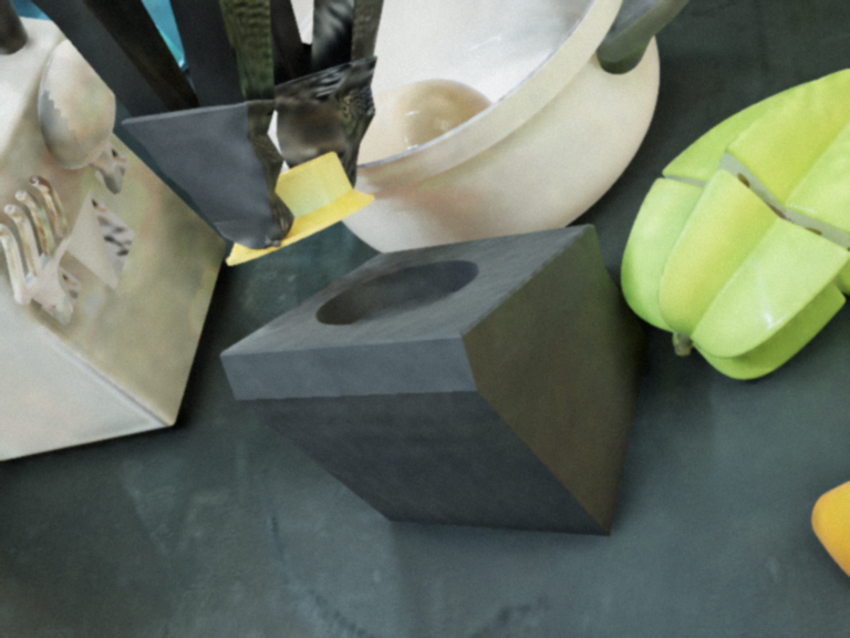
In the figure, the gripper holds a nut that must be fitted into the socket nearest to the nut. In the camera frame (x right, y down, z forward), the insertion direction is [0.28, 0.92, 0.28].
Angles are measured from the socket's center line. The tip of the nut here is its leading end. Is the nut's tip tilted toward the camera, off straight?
Yes.

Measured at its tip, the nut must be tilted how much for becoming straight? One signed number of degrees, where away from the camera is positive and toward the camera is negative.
+4°

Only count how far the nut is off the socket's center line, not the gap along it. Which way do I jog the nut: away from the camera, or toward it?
toward

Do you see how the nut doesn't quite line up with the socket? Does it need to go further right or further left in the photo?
It needs to go further right.
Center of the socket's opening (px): [397, 291]
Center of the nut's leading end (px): [301, 231]
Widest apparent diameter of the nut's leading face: 161 px
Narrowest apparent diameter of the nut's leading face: 13 px
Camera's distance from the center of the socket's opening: 21.1 cm
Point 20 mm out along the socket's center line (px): [369, 201]
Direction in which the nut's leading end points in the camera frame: [0.40, 0.89, 0.21]
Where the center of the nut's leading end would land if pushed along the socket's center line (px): [325, 304]
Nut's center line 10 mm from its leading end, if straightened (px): [286, 186]
